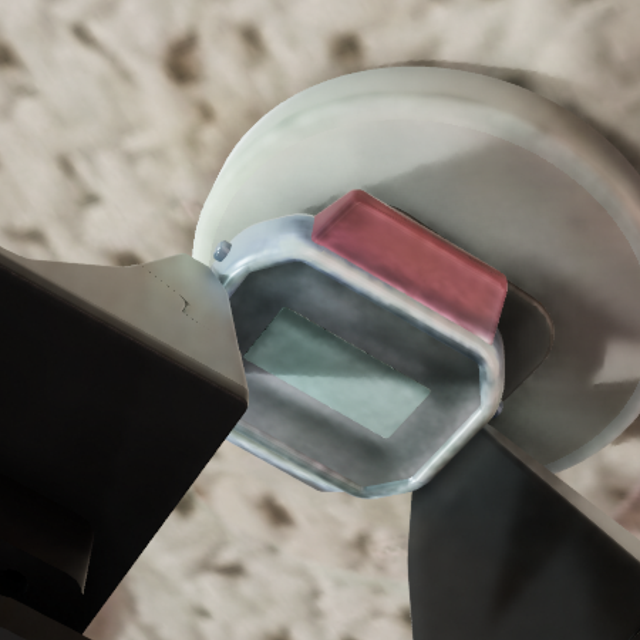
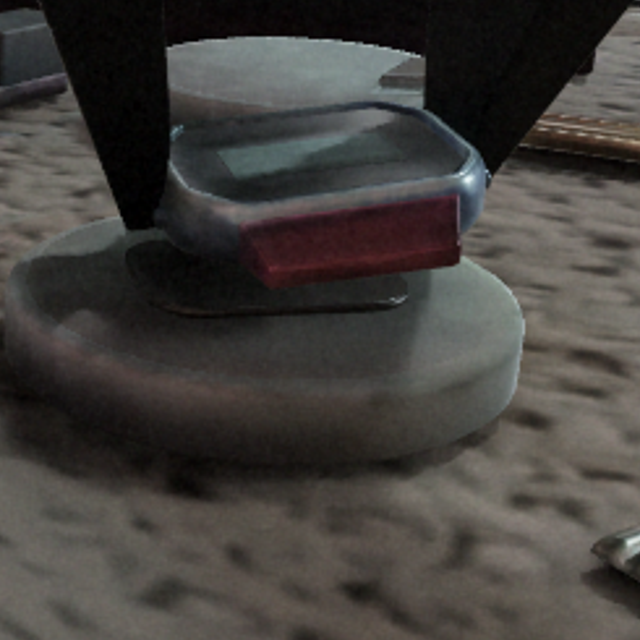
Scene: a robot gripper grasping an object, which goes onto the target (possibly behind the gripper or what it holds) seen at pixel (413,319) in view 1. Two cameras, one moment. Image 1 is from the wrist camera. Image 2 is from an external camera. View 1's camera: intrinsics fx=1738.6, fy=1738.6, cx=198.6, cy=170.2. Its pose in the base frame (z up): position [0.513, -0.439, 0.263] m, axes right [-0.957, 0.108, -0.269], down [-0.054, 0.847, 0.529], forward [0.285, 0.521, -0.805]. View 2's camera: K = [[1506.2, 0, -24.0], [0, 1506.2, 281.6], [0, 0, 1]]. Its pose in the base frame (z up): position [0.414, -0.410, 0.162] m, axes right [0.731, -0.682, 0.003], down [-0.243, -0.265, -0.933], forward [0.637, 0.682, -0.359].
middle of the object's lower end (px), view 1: (338, 340)
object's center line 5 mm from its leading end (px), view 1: (334, 367)
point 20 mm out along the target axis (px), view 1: (381, 431)
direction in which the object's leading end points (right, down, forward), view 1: [0.15, -0.53, 0.83]
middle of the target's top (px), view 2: (262, 268)
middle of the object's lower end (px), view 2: (308, 209)
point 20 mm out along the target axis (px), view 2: (276, 93)
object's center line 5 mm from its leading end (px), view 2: (308, 168)
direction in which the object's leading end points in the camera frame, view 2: [0.08, 0.90, 0.43]
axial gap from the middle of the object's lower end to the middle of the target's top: 5 mm
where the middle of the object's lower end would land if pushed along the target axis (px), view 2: (304, 252)
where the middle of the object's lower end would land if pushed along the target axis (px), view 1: (347, 313)
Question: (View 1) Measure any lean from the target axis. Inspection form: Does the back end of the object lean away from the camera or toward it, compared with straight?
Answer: The back end leans 2° toward the camera.
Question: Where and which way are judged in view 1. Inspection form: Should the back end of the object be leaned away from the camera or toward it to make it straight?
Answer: The back end should be leaned 2° away from the camera.
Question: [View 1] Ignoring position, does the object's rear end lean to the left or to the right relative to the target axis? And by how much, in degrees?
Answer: right, 7 degrees
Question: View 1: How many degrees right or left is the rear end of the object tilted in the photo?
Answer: 7° right.
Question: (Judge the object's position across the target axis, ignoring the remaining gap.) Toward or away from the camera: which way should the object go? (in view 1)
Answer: Toward the camera
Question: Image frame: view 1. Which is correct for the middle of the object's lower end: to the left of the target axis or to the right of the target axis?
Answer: left
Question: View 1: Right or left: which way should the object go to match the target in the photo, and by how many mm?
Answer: Right, 7 mm
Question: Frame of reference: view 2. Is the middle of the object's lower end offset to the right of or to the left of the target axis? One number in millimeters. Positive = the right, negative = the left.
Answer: 4
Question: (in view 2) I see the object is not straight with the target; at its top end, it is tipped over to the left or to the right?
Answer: It is tipped to the left.
